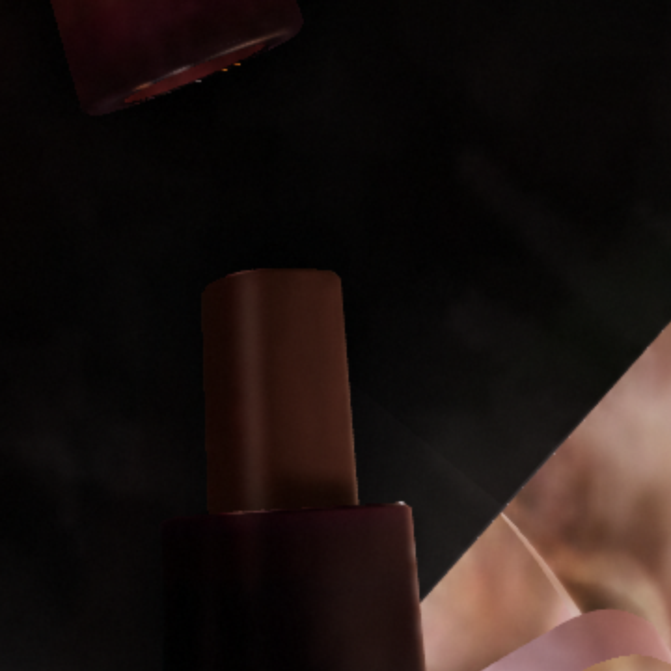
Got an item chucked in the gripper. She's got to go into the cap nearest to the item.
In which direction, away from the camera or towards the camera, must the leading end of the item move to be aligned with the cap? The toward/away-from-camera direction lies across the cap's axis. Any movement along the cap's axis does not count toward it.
away
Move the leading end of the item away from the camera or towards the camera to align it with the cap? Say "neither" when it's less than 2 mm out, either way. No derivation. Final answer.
away
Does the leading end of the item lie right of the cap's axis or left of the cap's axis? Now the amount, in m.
0.0005 m right
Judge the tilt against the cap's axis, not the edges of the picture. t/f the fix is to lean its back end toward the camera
false
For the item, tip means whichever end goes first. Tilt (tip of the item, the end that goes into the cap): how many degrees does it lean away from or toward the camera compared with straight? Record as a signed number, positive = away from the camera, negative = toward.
17°
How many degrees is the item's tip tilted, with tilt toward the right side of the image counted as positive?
15°
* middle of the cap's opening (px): (194, 73)
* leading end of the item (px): (269, 281)
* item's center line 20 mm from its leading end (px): (284, 520)
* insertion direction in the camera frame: [-0.35, -0.89, -0.29]
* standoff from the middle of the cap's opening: 0.0175 m
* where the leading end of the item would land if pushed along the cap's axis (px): (198, 68)
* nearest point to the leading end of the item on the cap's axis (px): (263, 280)
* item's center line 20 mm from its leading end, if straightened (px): (342, 499)
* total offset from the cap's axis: 0.0033 m
